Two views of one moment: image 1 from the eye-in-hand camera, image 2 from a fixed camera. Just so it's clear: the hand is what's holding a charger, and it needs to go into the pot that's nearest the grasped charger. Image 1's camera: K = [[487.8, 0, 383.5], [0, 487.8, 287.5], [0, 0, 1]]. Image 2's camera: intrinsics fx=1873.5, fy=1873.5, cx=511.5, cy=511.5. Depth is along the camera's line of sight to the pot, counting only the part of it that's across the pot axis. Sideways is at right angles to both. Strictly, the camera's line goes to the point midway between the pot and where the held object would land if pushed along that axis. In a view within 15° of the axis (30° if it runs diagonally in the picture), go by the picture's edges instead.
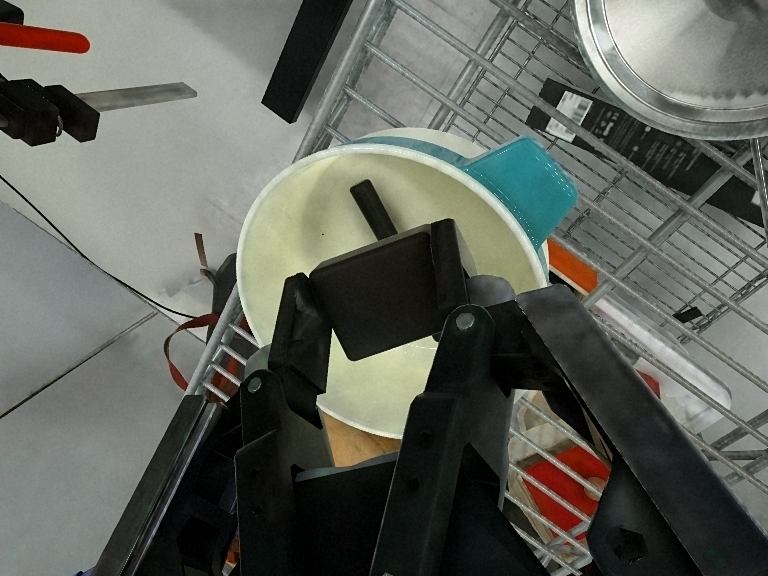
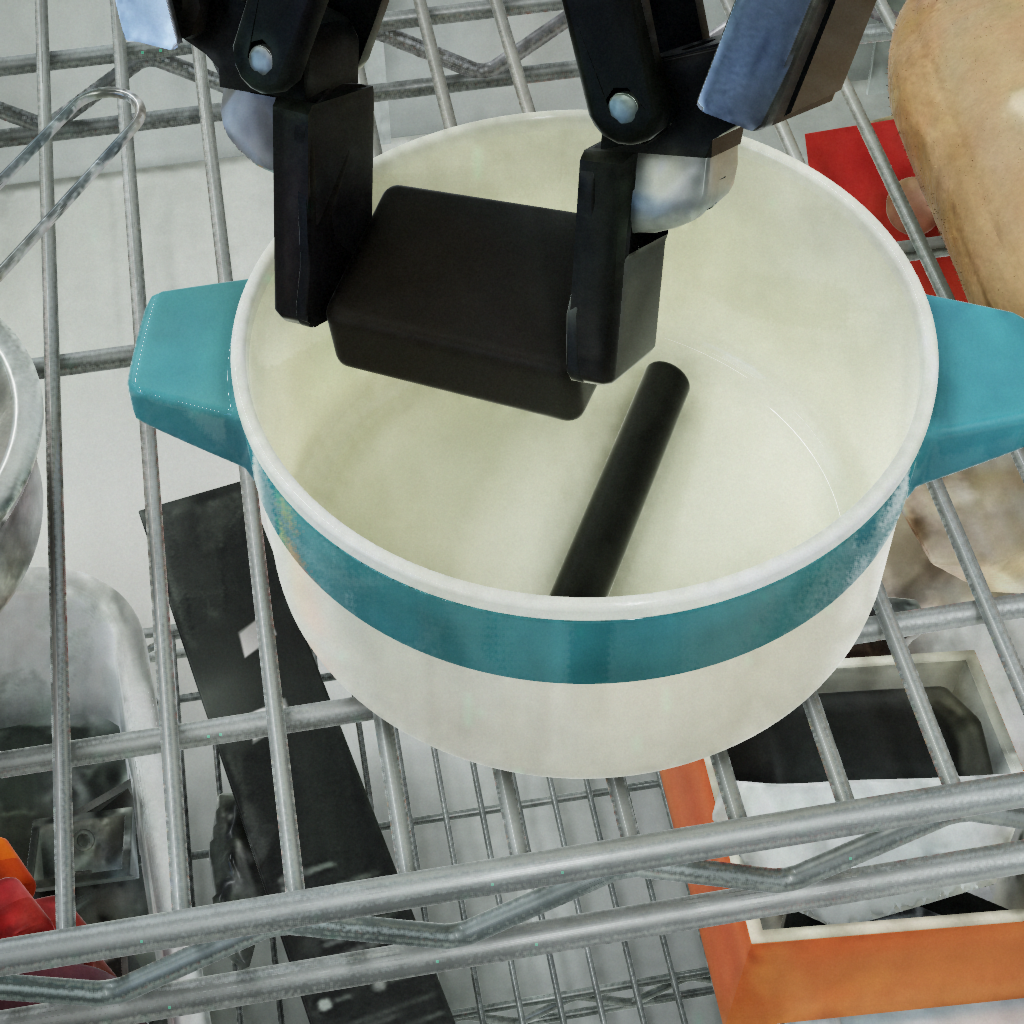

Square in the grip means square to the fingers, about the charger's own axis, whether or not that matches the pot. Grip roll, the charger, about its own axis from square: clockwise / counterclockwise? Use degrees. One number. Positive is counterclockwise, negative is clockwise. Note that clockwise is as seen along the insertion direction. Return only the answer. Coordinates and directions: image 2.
1
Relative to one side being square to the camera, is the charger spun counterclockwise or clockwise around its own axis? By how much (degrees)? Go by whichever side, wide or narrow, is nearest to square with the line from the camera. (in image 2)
29° clockwise
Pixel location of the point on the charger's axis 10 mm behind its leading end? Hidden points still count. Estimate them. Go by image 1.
(387, 295)
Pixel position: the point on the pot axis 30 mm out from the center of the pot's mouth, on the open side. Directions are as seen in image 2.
(588, 196)
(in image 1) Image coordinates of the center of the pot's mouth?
(377, 312)
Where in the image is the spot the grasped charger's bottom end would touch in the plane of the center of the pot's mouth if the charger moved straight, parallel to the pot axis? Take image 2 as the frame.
(488, 344)
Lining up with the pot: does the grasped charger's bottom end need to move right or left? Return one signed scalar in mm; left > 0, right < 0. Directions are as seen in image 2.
-17.1
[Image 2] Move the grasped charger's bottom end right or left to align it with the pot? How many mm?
17.1 mm right
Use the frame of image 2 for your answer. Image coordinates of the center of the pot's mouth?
(585, 328)
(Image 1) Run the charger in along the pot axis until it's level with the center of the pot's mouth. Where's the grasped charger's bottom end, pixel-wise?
(398, 279)
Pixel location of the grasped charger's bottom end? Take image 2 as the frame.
(487, 326)
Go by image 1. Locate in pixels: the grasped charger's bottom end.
(395, 285)
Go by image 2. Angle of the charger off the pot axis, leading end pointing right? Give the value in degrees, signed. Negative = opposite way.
5
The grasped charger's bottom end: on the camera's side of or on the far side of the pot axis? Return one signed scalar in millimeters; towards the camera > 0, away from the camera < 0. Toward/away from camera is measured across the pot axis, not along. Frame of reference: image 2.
4.0
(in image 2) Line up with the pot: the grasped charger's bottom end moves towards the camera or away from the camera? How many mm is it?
4.0 mm away
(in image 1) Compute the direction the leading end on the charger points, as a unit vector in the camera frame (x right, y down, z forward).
[0.27, -0.37, 0.89]
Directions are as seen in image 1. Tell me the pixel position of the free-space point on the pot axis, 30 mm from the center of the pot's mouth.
(347, 356)
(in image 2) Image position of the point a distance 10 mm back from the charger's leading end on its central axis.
(481, 284)
